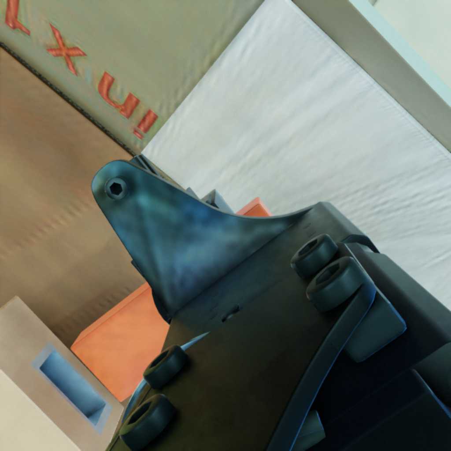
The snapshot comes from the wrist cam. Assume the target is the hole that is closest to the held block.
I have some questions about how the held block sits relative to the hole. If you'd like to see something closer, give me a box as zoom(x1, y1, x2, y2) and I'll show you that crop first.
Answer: zoom(10, 241, 220, 451)
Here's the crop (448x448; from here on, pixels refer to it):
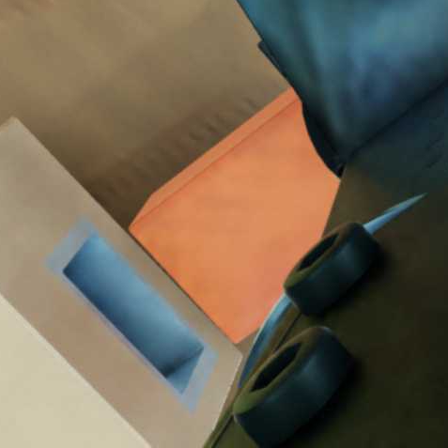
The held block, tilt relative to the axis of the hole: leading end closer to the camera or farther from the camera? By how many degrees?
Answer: Farther, 1 degree
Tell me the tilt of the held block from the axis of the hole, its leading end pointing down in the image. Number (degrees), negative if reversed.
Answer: -1
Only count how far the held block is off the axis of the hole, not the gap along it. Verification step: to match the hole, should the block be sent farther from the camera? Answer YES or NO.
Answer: NO
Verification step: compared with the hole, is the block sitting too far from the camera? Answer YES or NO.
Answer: YES
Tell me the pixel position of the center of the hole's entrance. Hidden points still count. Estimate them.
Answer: [136, 311]
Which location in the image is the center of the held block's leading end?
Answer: [191, 269]
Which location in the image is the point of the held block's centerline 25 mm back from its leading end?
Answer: [297, 190]
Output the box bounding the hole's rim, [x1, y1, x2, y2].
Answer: [61, 231, 204, 395]
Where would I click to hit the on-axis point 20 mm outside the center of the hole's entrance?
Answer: [219, 245]
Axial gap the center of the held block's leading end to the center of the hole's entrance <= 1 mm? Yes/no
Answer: No
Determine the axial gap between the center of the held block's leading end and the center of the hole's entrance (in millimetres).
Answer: 10.6 mm
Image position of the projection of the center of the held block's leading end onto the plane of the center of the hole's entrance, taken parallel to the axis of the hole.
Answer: [148, 303]
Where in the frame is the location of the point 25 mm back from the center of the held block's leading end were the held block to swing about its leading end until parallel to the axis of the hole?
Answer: [295, 186]
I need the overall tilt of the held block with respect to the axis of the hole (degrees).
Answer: 2 degrees
